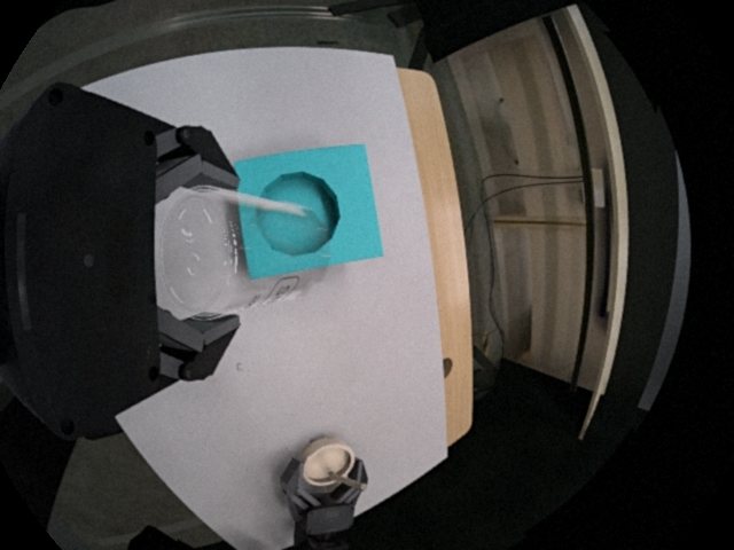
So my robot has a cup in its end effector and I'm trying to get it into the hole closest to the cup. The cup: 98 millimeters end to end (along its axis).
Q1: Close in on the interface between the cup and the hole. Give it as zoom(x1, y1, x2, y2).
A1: zoom(90, 130, 430, 470)
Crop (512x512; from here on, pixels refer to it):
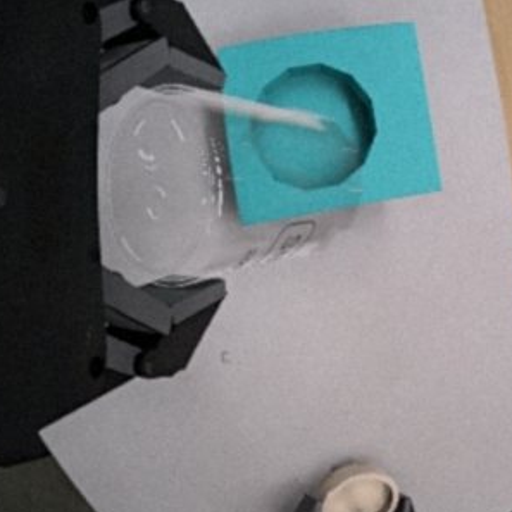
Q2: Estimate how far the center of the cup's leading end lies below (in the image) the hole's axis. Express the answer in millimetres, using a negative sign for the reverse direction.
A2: 34.7
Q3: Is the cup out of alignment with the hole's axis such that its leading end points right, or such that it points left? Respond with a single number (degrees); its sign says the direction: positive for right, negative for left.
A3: 30.8
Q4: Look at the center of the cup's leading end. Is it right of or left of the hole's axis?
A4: Left
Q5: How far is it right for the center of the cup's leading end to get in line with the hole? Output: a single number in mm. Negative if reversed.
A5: 6.8
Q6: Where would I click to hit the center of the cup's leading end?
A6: (298, 183)
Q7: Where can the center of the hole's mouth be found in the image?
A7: (312, 125)
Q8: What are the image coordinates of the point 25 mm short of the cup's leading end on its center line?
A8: (270, 183)
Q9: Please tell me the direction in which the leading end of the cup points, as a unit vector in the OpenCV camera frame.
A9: [0.30, -0.08, 0.95]
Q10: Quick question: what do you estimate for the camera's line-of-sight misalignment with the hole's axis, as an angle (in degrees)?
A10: 8.9
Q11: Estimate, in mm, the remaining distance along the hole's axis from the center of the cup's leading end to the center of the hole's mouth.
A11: Can't tell exactly when looking along the axis: probably 14 to 41 mm. A look from the side would settle it.
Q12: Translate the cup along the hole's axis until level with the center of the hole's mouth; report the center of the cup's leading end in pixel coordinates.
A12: (300, 184)
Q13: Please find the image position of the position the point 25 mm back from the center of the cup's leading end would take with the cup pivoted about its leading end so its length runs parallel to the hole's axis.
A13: (296, 182)
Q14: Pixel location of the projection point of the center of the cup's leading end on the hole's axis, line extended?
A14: (312, 118)
